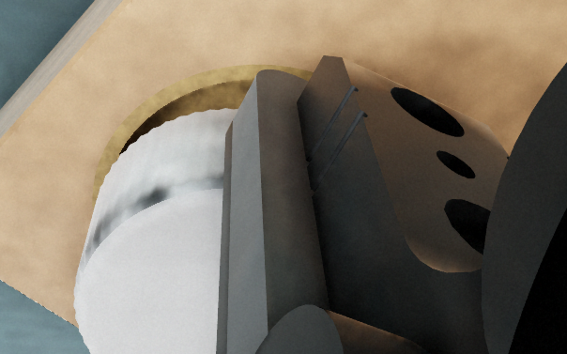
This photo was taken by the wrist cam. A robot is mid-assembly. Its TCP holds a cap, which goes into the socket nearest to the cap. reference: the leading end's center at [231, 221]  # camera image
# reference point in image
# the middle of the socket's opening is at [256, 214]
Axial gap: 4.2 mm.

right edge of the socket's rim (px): [404, 214]
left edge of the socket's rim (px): [107, 214]
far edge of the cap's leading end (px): [232, 318]
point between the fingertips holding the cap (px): [258, 298]
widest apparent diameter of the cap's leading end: 267 px
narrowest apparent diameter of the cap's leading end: 214 px
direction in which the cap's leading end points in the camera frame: [-0.04, -0.51, 0.86]
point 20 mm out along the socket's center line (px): [259, 331]
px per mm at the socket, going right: 7.9
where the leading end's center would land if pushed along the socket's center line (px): [231, 201]

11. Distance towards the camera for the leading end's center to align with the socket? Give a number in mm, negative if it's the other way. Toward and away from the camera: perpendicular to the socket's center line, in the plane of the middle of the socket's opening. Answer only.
-2.1

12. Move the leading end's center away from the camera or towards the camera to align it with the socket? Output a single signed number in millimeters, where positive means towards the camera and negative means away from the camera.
-2.1

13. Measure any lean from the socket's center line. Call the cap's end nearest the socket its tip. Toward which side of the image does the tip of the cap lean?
Left

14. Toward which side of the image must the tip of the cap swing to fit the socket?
Right
